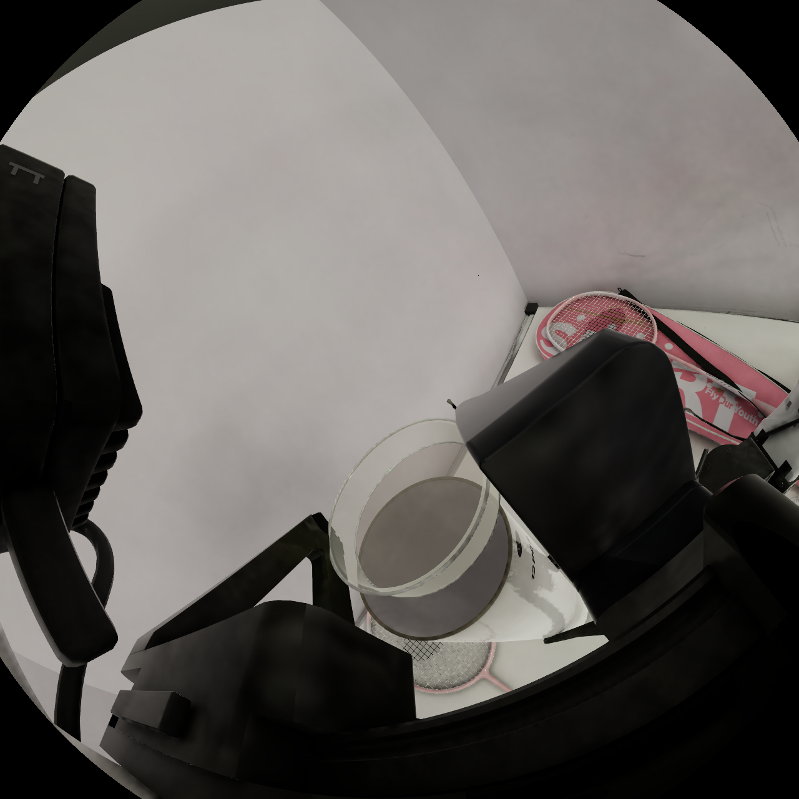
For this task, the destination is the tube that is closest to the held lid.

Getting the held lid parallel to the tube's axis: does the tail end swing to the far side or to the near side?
near side

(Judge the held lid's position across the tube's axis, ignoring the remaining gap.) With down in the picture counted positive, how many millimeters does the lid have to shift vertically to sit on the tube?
11 mm

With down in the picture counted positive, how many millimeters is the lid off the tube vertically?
-11 mm

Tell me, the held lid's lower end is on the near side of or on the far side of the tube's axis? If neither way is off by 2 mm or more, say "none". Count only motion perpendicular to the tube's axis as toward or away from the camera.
far side
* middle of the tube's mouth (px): [425, 554]
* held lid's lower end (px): [419, 514]
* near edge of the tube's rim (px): [494, 594]
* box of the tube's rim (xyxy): [360, 479, 507, 637]
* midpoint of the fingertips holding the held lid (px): [391, 480]
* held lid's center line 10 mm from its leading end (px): [402, 501]
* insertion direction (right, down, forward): [0.55, 0.60, 0.58]
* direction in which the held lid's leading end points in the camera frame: [0.61, 0.63, 0.49]
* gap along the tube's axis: 11 mm
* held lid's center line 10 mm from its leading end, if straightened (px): [404, 503]
